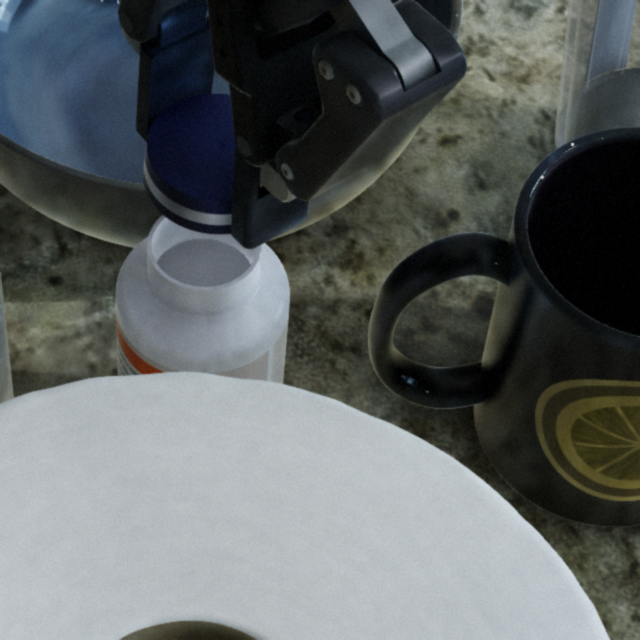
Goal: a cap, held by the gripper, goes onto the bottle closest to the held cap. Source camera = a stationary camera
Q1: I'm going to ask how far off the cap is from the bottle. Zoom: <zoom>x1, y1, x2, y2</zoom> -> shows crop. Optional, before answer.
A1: <zoom>110, 80, 360, 330</zoom>
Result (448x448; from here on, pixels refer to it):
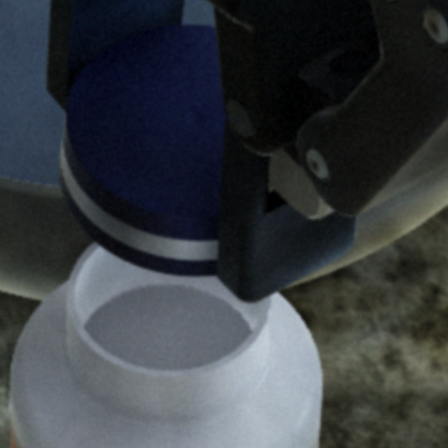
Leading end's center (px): (190, 176)
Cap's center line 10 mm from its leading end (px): (194, 133)
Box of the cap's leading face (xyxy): [58, 78, 322, 279]
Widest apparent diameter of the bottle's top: 204 px
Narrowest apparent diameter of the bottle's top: 158 px
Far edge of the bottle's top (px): (171, 216)
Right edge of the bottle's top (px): (271, 299)
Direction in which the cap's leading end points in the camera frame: [-0.09, 0.59, 0.80]
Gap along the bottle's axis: 18.5 mm
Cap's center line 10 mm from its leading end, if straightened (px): (192, 133)
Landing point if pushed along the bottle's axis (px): (188, 253)
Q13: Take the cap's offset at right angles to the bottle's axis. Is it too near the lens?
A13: No
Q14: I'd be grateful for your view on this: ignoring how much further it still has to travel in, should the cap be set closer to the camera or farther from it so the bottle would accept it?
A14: closer
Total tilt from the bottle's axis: 2 deg
